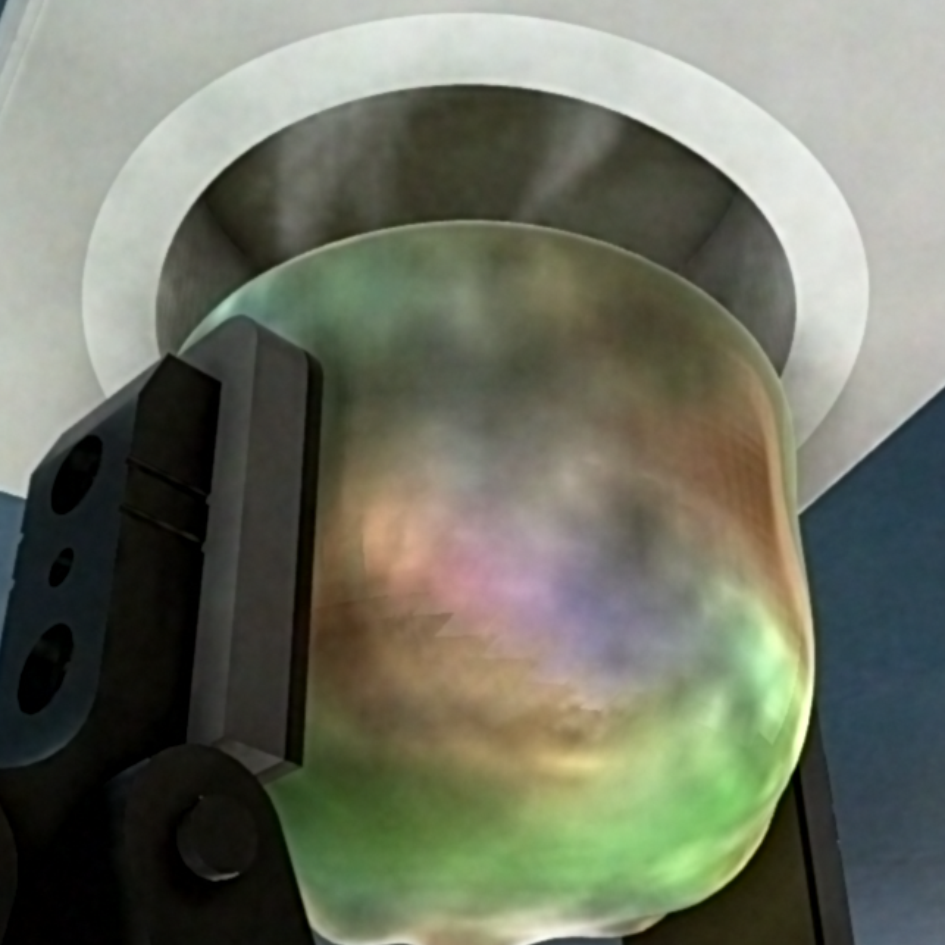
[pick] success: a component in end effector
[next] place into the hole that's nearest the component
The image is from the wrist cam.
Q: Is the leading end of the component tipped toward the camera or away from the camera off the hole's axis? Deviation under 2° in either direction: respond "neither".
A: toward

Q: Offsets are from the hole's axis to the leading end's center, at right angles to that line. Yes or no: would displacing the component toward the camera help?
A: Yes

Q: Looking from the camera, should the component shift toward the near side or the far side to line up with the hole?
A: Near side

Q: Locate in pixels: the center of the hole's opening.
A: [476, 345]

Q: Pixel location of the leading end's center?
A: [470, 425]

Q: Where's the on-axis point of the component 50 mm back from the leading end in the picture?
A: [482, 909]

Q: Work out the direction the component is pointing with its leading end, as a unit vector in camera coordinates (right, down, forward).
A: [-0.02, -0.82, 0.57]

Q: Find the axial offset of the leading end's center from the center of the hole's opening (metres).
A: 0.0049 m

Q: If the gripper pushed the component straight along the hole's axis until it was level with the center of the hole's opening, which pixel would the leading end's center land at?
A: [469, 389]

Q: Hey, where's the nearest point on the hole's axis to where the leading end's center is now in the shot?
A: [477, 382]

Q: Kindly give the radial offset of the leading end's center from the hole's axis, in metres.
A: 0.0064 m
